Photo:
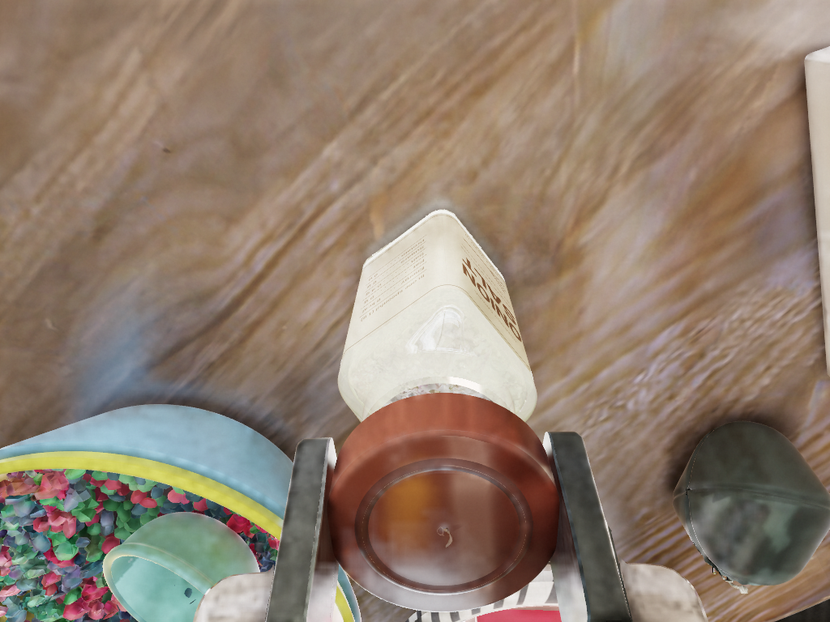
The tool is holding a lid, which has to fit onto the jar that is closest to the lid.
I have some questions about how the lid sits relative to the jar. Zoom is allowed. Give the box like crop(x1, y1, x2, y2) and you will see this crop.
crop(220, 192, 650, 622)
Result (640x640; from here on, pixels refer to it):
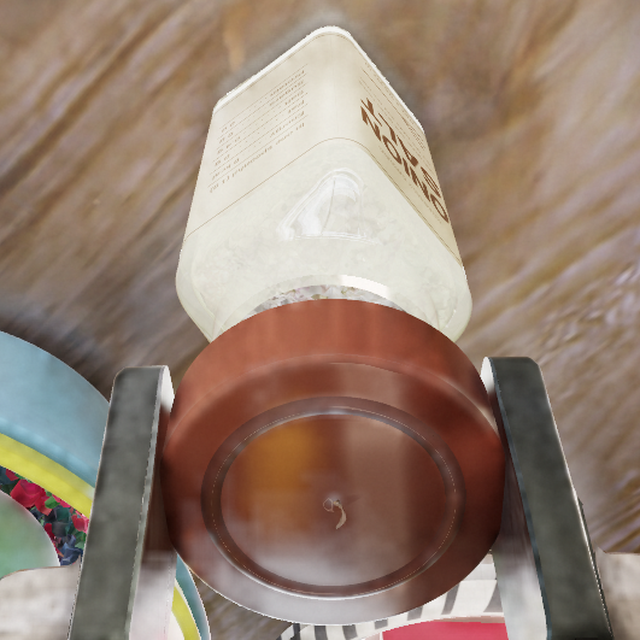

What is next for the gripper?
Move the lid 6.3 mm away from the camera. Then push it straight on.

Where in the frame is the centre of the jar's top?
(327, 374)

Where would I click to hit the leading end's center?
(330, 436)

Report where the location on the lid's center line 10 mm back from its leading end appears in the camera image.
(332, 489)

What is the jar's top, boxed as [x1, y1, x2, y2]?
[209, 274, 446, 464]

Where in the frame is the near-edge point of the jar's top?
(323, 273)

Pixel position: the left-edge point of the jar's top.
(208, 378)

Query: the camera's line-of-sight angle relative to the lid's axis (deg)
41

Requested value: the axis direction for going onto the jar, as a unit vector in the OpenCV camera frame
[0.01, -0.45, 0.90]

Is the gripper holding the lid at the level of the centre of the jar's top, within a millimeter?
no

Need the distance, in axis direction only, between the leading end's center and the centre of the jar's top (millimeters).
21.2

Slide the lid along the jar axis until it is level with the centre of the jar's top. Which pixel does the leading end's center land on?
(326, 343)
